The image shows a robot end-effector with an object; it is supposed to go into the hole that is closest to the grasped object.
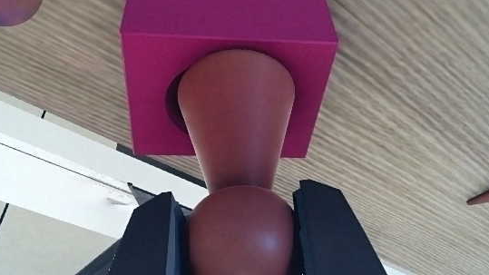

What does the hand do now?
Shift the object 4 mm left and 7 mm away from the camera. Then push it straight in.
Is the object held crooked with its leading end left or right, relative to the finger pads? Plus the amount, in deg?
0°
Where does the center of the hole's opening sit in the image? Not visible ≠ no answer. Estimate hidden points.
(224, 104)
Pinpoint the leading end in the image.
(236, 94)
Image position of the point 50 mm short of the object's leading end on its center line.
(243, 224)
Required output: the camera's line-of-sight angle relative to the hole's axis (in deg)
45°
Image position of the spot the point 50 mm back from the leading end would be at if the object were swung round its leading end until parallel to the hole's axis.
(243, 225)
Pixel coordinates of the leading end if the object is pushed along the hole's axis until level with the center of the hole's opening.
(236, 89)
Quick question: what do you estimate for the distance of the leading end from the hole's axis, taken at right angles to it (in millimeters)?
8 mm
